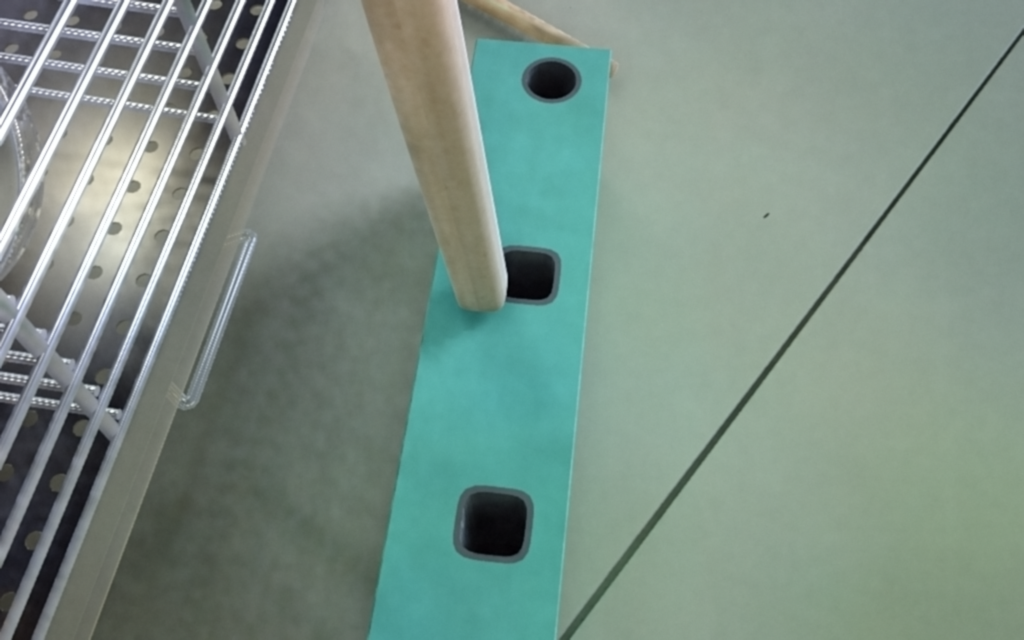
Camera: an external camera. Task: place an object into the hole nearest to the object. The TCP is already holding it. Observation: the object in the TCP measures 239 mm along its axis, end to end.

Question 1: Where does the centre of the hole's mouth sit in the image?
[526, 274]
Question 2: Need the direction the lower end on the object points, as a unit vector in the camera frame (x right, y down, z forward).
[0.05, 0.32, 0.95]
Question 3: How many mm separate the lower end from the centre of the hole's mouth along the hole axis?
2.0 mm
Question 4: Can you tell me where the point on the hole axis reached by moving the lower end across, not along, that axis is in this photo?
[526, 269]
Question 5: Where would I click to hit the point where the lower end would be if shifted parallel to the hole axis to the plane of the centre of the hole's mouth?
[482, 295]
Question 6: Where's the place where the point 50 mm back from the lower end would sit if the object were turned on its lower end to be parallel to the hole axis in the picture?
[468, 100]
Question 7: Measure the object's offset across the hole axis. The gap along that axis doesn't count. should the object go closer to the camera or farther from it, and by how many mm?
farther from the camera, 3.9 mm
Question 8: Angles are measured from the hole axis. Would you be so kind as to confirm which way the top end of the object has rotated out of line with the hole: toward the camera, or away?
Toward
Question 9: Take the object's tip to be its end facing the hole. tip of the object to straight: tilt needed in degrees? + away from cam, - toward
-9°
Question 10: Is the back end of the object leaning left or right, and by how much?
Left, 3°
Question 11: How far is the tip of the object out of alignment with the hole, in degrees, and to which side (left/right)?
3 degrees, right
